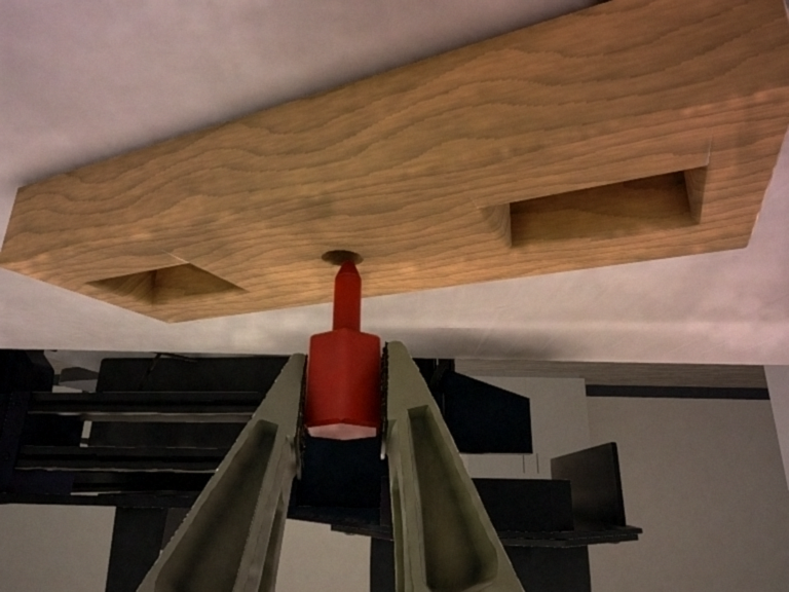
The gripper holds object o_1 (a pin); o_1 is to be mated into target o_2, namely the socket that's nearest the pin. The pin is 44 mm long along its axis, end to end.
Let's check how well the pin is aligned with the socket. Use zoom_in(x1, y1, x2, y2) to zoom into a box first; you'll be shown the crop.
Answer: zoom_in(270, 250, 430, 410)
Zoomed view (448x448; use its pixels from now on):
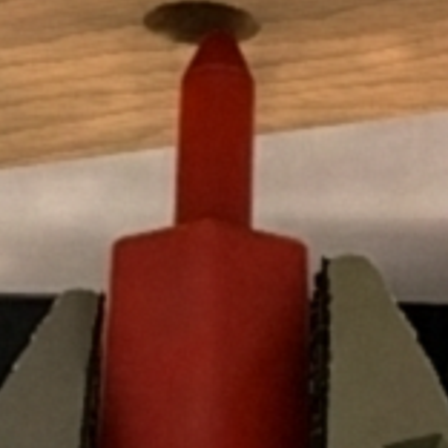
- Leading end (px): (219, 36)
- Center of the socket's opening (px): (202, 24)
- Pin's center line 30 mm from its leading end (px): (208, 344)
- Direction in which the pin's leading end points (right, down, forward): [-0.01, -0.90, 0.44]
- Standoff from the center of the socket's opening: 1.2 mm
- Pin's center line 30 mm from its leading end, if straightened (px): (202, 354)
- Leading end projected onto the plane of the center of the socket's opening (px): (220, 25)

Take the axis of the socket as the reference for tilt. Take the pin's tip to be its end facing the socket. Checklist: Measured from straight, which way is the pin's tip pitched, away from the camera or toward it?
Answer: The tip is pitched 7° away from the camera.

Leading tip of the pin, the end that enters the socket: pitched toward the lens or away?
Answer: Away

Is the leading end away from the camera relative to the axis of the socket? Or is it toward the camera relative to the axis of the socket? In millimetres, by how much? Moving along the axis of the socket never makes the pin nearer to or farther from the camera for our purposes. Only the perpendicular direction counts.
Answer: 0.0 mm
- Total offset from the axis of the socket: 1.7 mm
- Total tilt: 7°
